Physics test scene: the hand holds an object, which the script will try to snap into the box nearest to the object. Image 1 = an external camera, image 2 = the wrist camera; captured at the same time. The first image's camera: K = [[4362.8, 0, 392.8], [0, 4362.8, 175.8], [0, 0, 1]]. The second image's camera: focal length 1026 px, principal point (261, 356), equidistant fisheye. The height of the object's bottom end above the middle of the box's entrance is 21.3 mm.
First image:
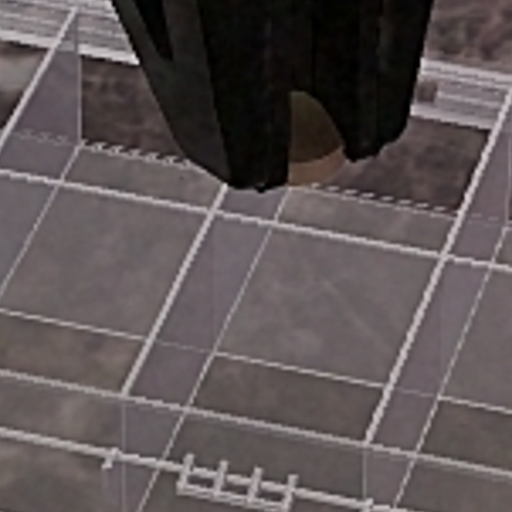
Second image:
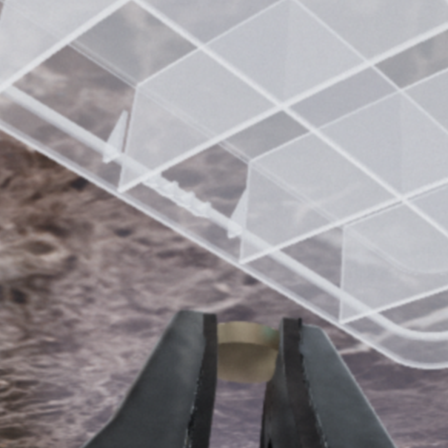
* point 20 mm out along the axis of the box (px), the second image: (248, 323)

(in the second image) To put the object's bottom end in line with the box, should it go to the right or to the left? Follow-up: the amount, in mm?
right, 0.3 mm
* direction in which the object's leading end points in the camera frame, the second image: [0.06, -0.90, 0.43]
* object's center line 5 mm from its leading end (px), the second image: (242, 368)
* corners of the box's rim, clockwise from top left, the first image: (215, 214), (439, 257), (362, 443), (127, 396)
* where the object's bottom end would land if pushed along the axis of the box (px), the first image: (284, 327)
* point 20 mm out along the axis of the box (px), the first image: (289, 170)
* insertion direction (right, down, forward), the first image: [-0.03, 0.79, 0.62]
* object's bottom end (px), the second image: (245, 333)
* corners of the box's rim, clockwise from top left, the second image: (121, 193), (282, 110), (397, 198), (239, 262)
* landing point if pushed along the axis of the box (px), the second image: (256, 195)
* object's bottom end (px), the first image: (287, 161)
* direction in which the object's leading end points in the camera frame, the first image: [-0.02, 0.79, 0.61]
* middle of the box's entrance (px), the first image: (286, 325)
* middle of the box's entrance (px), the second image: (258, 194)
